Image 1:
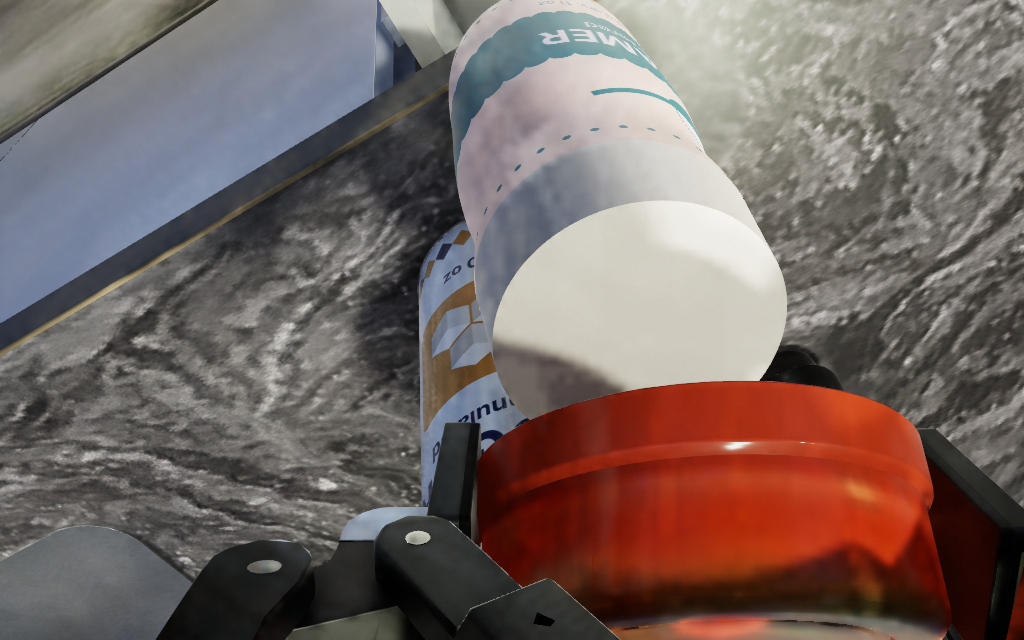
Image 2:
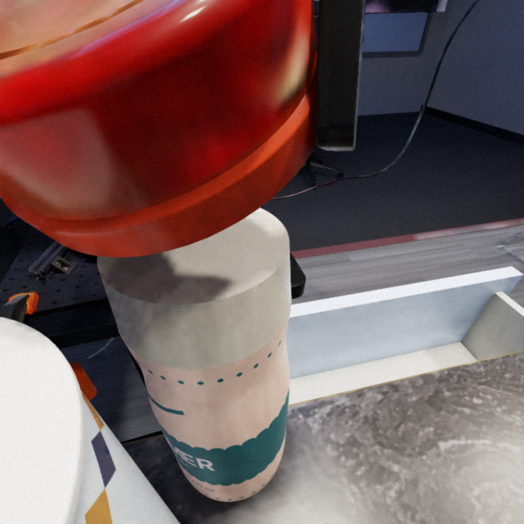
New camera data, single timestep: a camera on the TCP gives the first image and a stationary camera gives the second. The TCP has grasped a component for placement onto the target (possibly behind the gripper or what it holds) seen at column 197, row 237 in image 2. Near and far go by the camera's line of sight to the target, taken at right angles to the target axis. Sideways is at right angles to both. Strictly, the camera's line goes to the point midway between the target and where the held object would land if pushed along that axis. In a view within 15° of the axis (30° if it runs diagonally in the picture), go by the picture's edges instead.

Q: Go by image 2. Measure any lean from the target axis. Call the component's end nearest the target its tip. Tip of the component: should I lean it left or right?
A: Left.
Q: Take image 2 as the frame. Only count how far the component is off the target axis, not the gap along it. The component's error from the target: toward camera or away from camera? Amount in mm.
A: Toward camera, 4 mm.
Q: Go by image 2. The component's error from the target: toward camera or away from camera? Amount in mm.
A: Toward camera, 4 mm.
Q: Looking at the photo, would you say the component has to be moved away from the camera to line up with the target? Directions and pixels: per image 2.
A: Yes
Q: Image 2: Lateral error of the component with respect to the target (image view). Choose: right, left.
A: Left
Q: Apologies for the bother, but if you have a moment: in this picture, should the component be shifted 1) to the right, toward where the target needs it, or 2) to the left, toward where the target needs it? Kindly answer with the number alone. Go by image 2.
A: 1
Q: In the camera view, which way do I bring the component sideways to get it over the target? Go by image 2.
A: To the right
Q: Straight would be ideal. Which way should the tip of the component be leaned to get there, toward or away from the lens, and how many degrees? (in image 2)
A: Toward the lens, 20°
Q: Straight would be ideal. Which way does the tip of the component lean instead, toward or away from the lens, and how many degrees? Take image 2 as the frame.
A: Away from the lens, 20°
